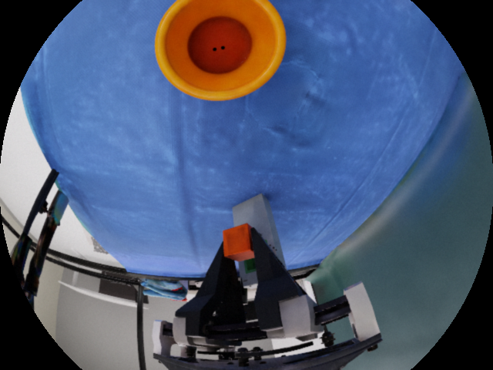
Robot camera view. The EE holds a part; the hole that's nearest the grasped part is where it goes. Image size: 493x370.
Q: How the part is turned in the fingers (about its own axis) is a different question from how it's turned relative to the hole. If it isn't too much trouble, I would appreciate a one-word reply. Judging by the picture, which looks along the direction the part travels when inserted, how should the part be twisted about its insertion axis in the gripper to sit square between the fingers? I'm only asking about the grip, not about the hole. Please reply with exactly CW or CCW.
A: CCW
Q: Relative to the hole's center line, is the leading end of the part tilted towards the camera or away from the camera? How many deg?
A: 5 degrees away
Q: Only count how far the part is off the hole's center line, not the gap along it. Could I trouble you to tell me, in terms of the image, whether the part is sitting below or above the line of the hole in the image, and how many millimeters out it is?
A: Above, 5.3 mm
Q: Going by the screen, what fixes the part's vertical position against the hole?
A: Bring it lower
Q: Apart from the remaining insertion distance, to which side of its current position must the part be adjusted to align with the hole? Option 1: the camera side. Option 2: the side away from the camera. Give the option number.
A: 2
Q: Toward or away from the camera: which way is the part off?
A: Toward the camera
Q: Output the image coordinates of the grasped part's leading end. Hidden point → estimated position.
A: (248, 246)
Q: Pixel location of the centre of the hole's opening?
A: (256, 256)
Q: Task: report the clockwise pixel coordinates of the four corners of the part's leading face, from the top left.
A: (235, 238), (258, 231), (262, 256), (237, 261)
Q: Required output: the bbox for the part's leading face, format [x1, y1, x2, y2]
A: [235, 231, 262, 261]
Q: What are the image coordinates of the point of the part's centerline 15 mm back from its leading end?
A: (240, 242)
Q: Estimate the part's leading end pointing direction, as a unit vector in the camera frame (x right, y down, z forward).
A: [0.44, 0.54, 0.72]
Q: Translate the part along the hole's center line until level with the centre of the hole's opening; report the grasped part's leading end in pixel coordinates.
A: (260, 253)
